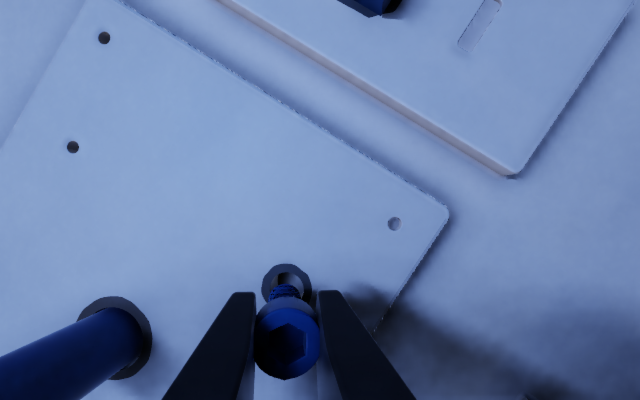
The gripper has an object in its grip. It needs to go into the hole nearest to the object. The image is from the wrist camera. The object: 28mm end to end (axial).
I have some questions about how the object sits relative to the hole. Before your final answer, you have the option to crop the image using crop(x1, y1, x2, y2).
crop(190, 230, 320, 360)
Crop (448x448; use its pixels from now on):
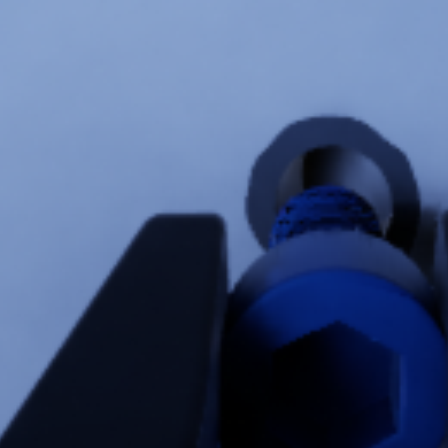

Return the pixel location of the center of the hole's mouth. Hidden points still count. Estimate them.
(332, 205)

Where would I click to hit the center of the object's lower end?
(326, 238)

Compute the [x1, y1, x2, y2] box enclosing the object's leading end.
[270, 183, 381, 293]

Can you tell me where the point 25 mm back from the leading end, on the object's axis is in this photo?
(332, 369)

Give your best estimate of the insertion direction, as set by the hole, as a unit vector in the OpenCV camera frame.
[0.09, -0.01, 1.00]

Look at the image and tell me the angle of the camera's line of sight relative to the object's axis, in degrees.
16 degrees

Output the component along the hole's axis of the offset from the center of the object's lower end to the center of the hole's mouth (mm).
1 mm

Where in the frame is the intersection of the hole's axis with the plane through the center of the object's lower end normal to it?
(329, 210)

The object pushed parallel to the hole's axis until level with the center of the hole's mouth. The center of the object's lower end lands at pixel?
(330, 232)

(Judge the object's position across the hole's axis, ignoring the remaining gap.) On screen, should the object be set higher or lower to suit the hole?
higher

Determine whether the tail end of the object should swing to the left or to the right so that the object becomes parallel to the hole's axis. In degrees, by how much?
left, 11 degrees

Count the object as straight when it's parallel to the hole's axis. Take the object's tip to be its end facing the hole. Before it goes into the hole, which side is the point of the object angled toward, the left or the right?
It's angled toward the left.

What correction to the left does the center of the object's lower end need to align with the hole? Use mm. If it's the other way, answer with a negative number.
0
